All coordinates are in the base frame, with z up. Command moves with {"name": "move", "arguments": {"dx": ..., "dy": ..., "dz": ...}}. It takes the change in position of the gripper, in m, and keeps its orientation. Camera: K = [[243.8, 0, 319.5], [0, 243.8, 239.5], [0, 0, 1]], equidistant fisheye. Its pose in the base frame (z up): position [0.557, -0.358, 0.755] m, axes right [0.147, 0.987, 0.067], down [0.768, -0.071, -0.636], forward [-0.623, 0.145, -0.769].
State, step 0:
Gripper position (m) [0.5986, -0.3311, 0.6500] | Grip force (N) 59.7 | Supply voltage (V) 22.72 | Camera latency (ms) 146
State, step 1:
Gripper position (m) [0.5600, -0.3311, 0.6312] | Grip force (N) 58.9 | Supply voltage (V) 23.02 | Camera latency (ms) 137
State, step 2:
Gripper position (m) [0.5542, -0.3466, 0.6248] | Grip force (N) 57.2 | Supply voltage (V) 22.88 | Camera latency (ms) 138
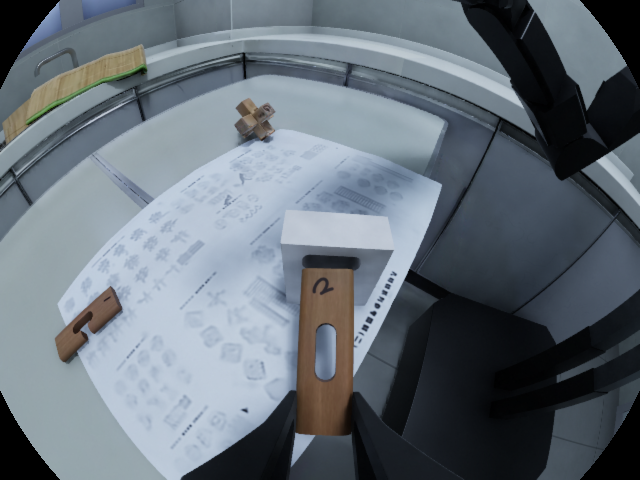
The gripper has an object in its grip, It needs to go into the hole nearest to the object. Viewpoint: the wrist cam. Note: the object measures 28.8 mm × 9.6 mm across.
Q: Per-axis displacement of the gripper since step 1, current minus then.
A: [-0.0058, -0.0155, -0.0064]

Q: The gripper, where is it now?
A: [0.5542, -0.3466, 0.6248]

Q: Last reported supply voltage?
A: 22.88 V

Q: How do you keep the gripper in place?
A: {"name": "move", "arguments": {"dx": 0.0000, "dy": 0.0000, "dz": 0.0000}}
